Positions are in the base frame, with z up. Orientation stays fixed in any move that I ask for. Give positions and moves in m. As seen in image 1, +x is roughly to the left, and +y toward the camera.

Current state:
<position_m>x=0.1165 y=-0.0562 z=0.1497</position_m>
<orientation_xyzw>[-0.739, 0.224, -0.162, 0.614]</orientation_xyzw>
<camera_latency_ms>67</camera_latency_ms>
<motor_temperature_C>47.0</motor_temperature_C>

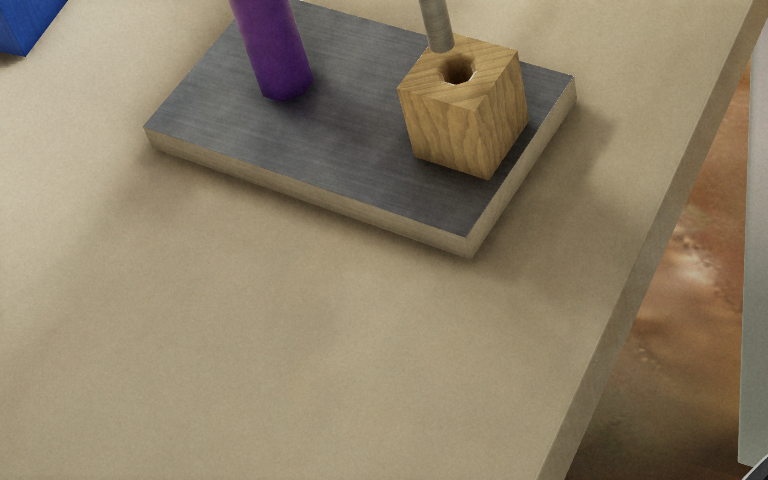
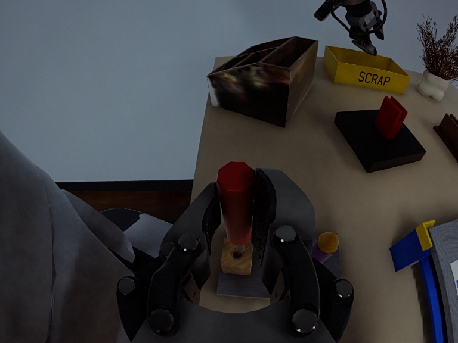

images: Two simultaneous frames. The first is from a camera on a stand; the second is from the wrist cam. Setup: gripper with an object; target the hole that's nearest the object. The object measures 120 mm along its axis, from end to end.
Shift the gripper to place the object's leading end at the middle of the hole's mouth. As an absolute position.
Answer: x=0.1133 y=-0.0547 z=0.1395
